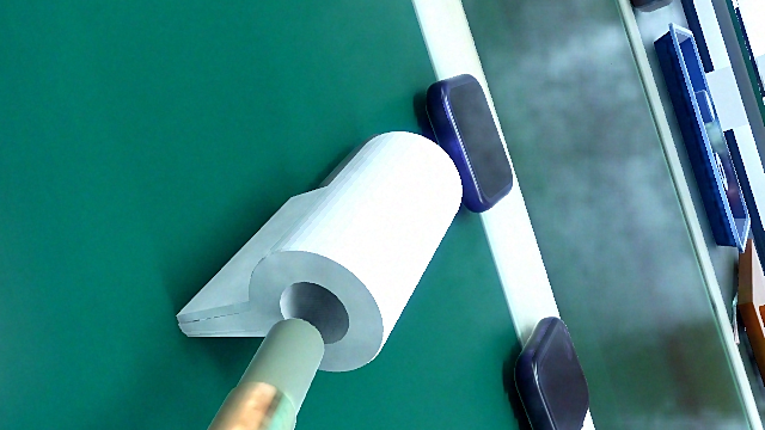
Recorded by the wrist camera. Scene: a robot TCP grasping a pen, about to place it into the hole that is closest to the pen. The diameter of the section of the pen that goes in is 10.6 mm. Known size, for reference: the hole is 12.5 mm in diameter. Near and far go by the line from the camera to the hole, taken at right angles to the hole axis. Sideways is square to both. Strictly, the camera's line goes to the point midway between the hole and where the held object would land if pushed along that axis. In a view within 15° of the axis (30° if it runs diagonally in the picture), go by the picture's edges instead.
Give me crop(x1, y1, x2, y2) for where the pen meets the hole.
crop(160, 210, 380, 430)
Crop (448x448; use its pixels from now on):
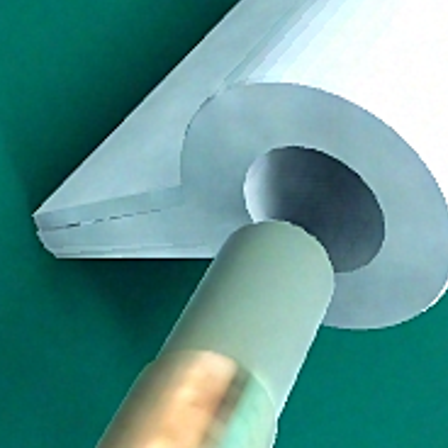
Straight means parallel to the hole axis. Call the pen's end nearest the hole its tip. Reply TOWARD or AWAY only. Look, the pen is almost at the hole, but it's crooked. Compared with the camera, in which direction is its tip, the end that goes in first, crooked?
AWAY
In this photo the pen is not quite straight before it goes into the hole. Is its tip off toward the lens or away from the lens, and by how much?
Away from the lens, 9°
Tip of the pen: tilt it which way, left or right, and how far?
5° to the right
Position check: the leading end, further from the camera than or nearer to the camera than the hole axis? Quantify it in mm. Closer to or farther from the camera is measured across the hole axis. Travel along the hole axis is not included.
further, 3.5 mm
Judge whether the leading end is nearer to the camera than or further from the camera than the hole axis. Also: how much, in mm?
further, 3.5 mm
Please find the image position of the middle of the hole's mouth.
[313, 210]
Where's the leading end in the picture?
[281, 263]
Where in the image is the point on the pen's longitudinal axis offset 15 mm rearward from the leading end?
[219, 382]
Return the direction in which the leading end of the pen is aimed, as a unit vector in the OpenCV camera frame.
[0.19, -0.42, 0.89]
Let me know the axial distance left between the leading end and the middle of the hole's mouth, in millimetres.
3.5 mm
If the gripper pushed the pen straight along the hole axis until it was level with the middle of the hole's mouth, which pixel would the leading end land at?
[299, 237]
